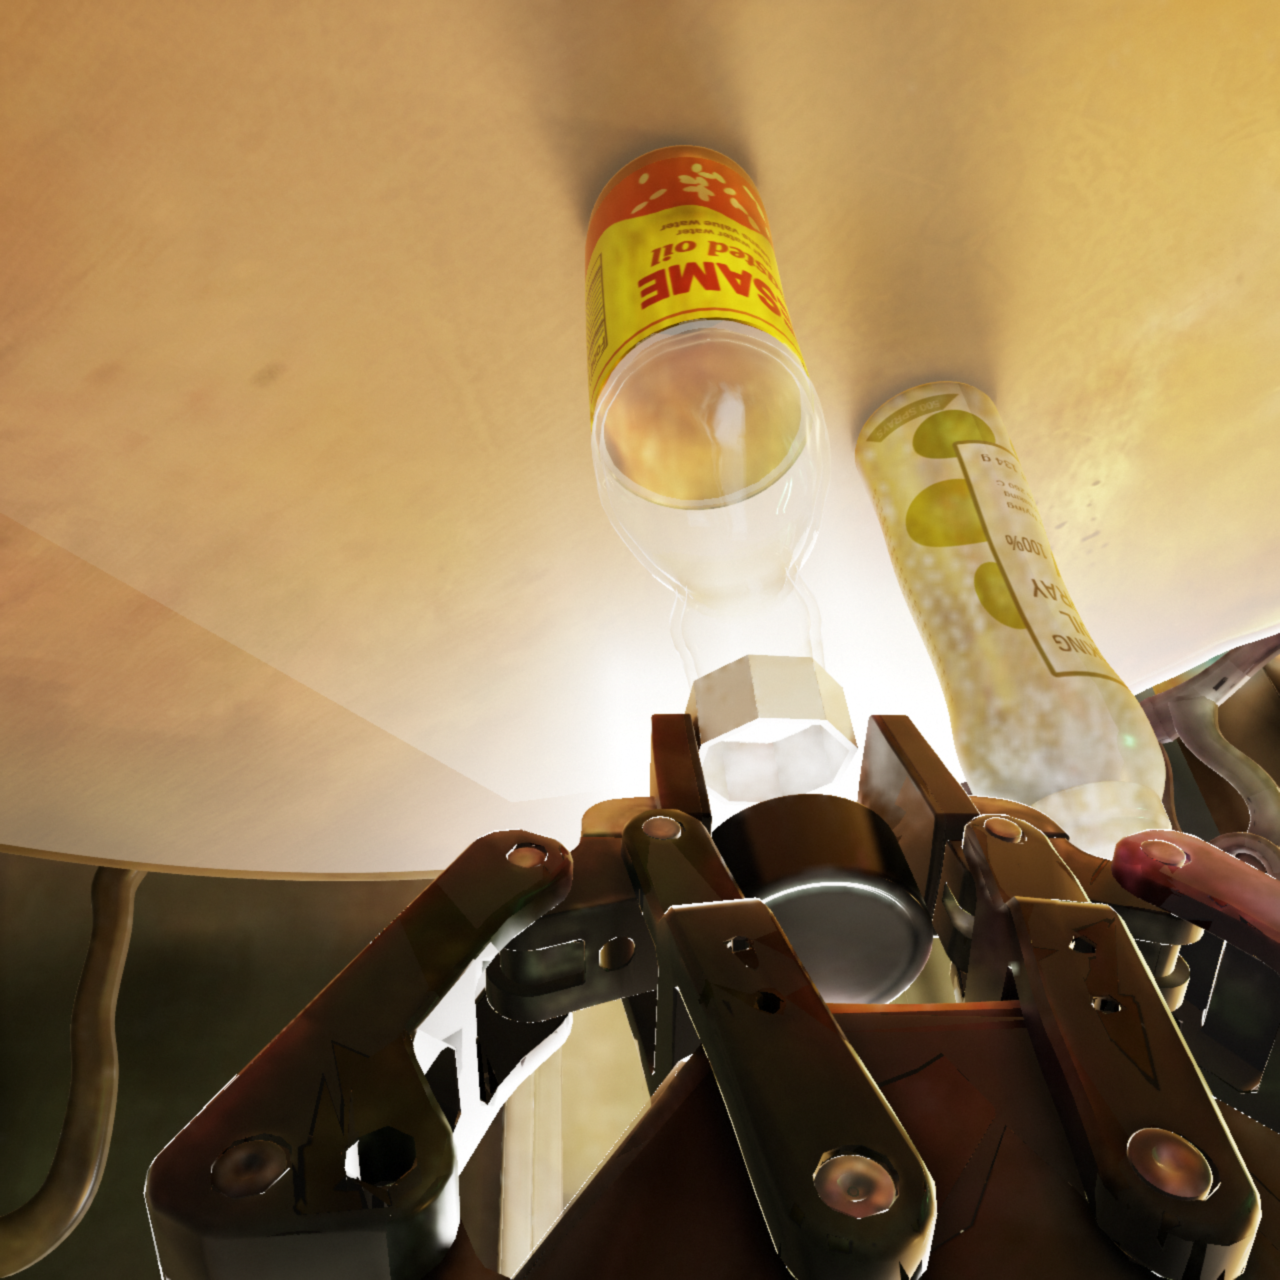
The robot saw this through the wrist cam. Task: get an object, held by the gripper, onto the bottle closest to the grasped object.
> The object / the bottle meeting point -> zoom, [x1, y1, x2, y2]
[600, 630, 1050, 1080]
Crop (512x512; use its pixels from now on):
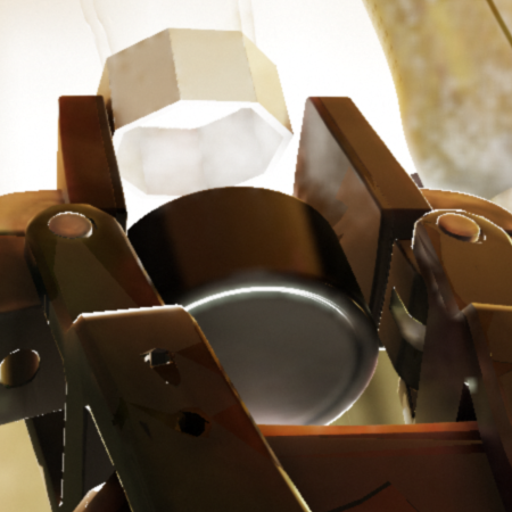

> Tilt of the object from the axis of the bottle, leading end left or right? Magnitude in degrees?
Left, 3 degrees

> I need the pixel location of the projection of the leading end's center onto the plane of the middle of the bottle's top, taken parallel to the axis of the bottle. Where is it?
(198, 153)

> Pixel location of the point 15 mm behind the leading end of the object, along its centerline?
(242, 360)

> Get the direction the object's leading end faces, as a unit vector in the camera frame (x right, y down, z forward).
[-0.05, -0.53, 0.85]

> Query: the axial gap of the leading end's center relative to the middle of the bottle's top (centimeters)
2.08 cm

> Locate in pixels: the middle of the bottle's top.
(196, 153)

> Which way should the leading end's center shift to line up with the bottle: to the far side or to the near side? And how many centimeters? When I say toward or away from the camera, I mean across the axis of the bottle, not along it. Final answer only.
0.00 cm

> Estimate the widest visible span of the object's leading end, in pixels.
245 px

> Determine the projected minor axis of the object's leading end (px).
172 px

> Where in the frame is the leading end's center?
(220, 276)

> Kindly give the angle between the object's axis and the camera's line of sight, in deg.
48 degrees

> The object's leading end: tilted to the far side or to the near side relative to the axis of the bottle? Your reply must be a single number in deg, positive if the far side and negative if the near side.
17

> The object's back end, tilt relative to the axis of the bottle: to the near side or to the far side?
Near side

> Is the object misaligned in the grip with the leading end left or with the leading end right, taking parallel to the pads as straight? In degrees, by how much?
Left, 1 degree
